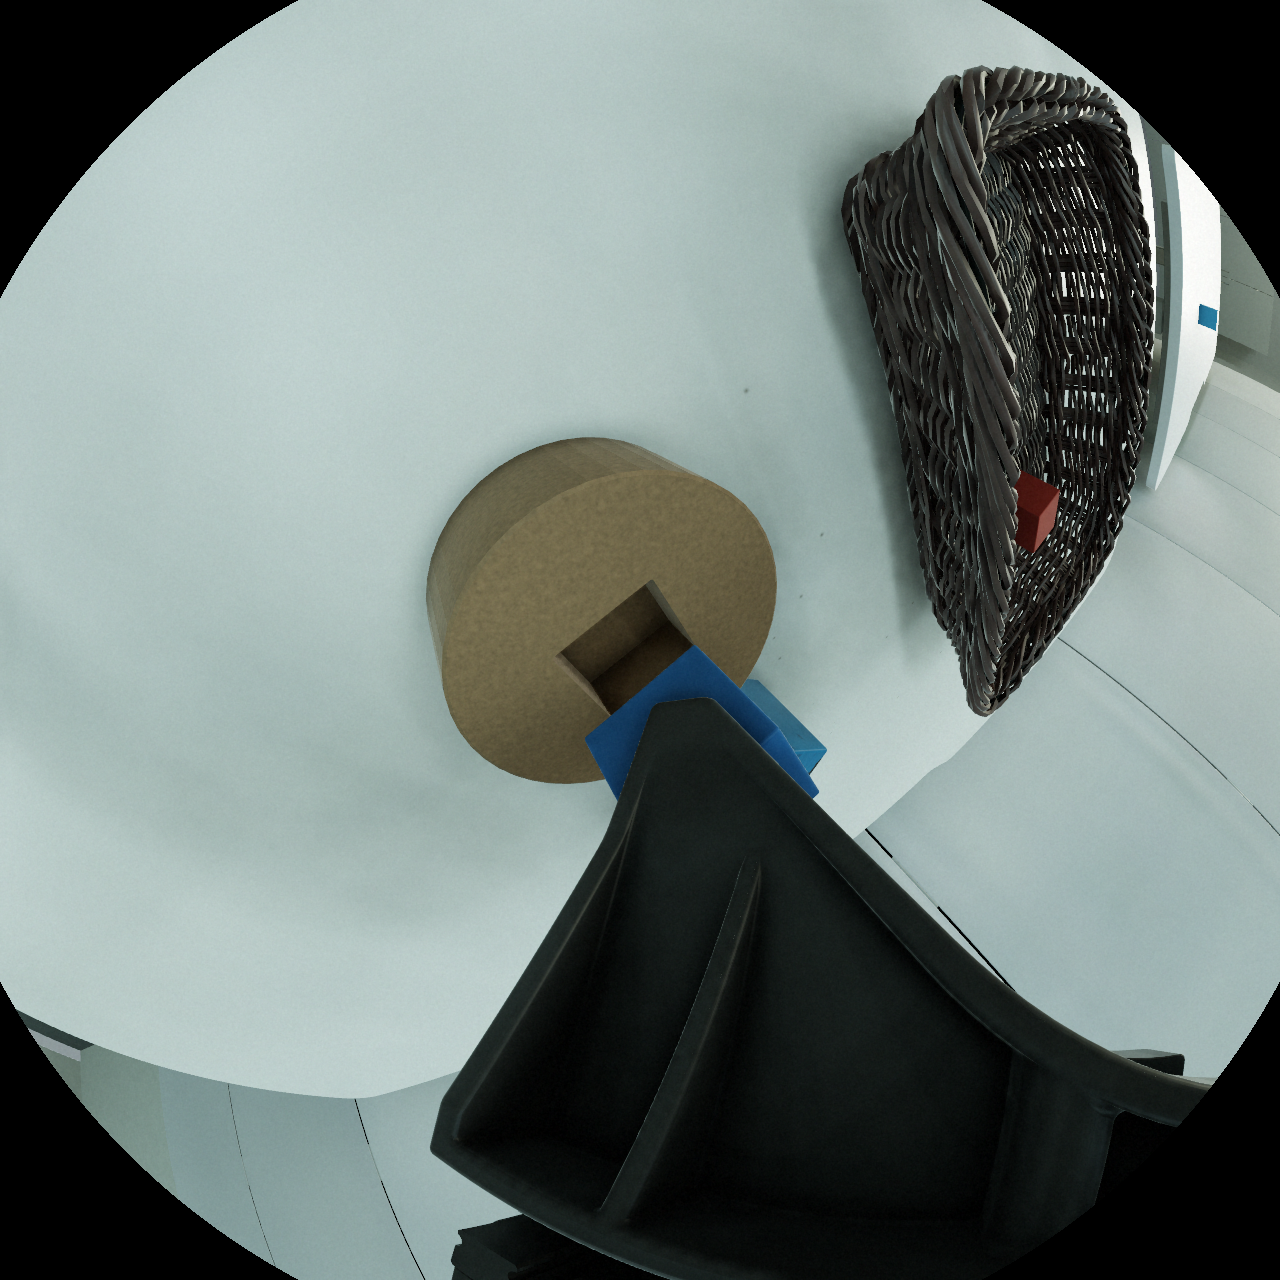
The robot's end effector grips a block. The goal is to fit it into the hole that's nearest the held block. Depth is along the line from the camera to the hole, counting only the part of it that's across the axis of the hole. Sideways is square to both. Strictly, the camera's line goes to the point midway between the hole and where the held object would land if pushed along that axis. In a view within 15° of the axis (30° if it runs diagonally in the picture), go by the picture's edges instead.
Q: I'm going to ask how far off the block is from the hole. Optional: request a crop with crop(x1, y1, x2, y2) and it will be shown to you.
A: crop(430, 570, 810, 950)
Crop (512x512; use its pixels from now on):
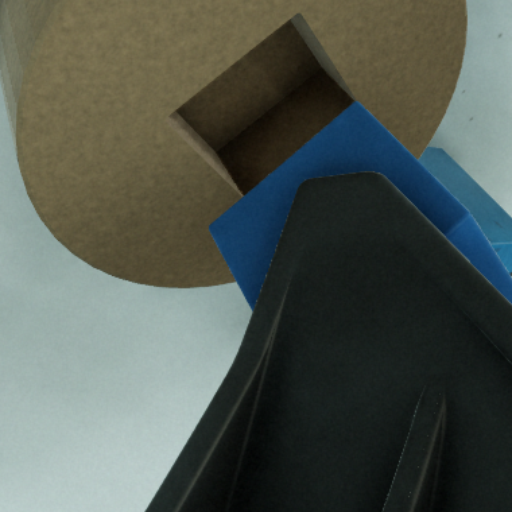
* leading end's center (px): x=326, y=210
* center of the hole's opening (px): x=270, y=114
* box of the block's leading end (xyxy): [205, 97, 426, 300]
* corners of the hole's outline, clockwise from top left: x=164, y=119, x=299, y=11, x=362, y=108, x=246, y=200
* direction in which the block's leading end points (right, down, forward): [-0.41, -0.47, 0.78]
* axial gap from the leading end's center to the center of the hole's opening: 27 mm
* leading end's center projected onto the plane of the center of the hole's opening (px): x=257, y=119
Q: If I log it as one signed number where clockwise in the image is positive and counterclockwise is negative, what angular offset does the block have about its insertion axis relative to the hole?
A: -2°
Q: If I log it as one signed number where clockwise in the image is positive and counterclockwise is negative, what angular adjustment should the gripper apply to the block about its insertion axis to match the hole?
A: 2°
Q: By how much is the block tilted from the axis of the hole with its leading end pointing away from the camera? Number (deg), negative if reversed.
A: 5
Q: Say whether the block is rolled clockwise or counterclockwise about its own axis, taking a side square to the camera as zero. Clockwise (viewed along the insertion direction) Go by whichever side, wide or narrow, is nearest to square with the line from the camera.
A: counterclockwise
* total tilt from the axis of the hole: 5°
